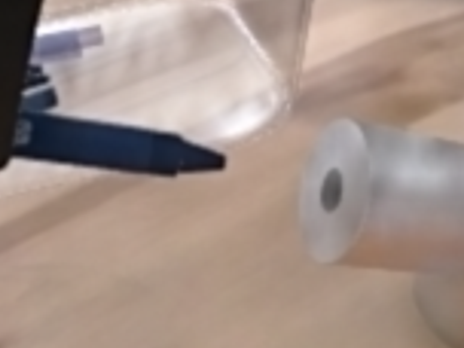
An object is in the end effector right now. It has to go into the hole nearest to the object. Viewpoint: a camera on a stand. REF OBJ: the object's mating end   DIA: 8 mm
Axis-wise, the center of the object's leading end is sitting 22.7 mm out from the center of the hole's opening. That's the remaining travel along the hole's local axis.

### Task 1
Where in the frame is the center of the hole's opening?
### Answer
[331, 190]
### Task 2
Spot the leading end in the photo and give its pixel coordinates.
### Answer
[224, 162]
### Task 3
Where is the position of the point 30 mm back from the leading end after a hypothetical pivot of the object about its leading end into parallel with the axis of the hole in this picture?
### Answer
[61, 137]
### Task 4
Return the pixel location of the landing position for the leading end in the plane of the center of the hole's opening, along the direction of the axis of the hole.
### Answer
[333, 180]
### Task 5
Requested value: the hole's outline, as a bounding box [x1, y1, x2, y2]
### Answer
[320, 167, 342, 213]
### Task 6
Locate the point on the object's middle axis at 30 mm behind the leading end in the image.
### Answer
[61, 139]
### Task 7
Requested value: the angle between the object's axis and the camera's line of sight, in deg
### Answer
70°
